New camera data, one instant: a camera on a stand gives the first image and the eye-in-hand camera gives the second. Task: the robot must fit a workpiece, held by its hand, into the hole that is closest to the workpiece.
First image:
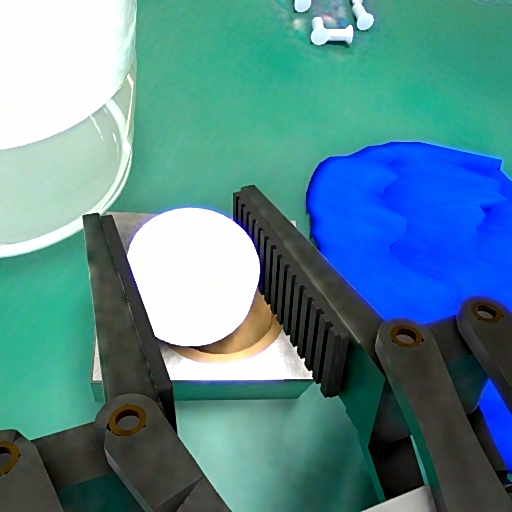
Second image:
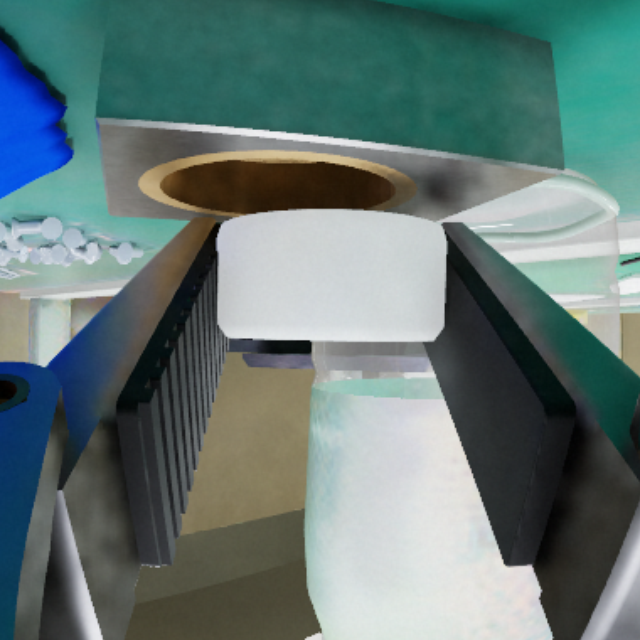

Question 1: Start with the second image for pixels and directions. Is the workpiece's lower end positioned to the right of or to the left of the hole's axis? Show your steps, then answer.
Leading end at (332, 231), hole at (277, 192)
Gap along the axis ≈ 5.7 mm
Pushed straight in, it lands at (332, 195)
Its miss has a component of 54.6 px to the right
Scale that way ≈ 6.34 px/mm
Offset = 54.6 / 6.34 = 8.6 mm
Answer: right

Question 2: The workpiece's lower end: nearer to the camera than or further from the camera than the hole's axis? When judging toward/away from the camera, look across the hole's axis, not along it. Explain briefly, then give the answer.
The second image: leading end at (332, 231), hole at (277, 192)
The first image: leading end at (190, 288), hole at (218, 295)
Let g be the gap along the axis, d the offset away from the second image's camera, and s the offset to the right in the second image
s ≈ 8.6 mm
In the second image it looks 5.9 mm out along the axis: 0.97 g + 0.24 d - 0.01 s = 5.9
In the first image it looks -0.3 mm out along the axis: 0.43 g + 0.76 d - 0.48 s = -0.3
Solving: g = 5.7 mm, d = 1.8 mm
Answer: further
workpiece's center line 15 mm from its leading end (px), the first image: (194, 263)
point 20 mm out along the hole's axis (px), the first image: (227, 264)
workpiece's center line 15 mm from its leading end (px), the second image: (330, 326)
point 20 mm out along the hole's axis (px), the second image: (274, 320)
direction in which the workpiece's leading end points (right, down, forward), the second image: [0.02, -0.99, 0.11]
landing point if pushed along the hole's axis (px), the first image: (188, 296)

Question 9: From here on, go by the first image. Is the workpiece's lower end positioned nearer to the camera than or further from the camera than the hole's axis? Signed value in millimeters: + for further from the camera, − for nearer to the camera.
-2.6

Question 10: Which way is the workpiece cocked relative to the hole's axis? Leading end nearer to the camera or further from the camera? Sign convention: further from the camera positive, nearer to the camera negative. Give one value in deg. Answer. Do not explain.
-1
